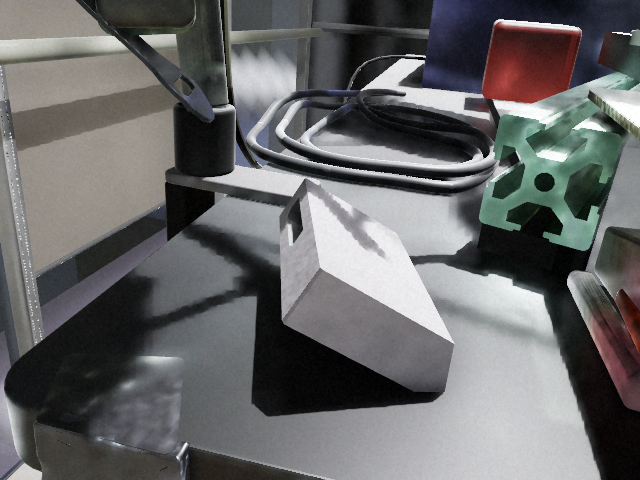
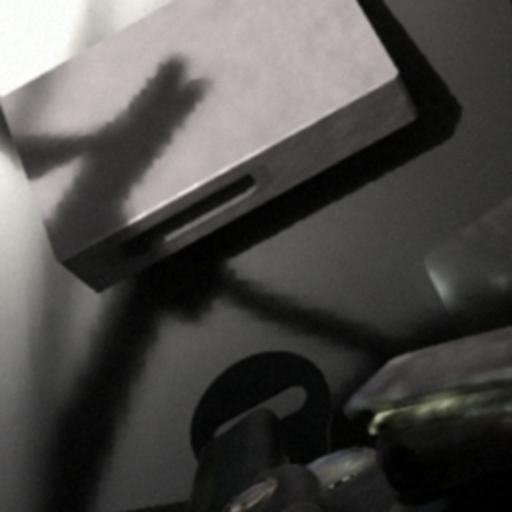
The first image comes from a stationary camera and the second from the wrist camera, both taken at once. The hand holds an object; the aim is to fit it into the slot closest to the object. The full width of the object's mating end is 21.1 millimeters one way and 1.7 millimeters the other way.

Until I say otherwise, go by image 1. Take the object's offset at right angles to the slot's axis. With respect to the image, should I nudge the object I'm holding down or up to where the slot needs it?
down
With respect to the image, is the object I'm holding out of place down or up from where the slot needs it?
up
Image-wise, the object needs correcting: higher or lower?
Lower
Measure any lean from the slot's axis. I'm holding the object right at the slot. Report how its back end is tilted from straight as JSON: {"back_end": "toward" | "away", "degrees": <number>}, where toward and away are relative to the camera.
{"back_end": "toward", "degrees": 5.5}
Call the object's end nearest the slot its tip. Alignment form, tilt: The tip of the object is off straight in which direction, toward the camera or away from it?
The tip is off straight by 5.5° away from the camera.
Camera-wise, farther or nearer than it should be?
Nearer
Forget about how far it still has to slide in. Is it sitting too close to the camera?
Yes
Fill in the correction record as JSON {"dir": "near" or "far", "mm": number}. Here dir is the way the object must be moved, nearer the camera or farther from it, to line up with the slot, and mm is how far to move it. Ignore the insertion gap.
{"dir": "far", "mm": 4.2}
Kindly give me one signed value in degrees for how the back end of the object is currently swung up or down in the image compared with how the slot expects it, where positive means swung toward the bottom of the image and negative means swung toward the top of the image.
-14.3°
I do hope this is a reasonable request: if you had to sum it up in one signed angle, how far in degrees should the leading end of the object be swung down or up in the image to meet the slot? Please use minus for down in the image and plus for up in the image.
+14.3°
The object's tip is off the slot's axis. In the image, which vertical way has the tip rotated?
Down
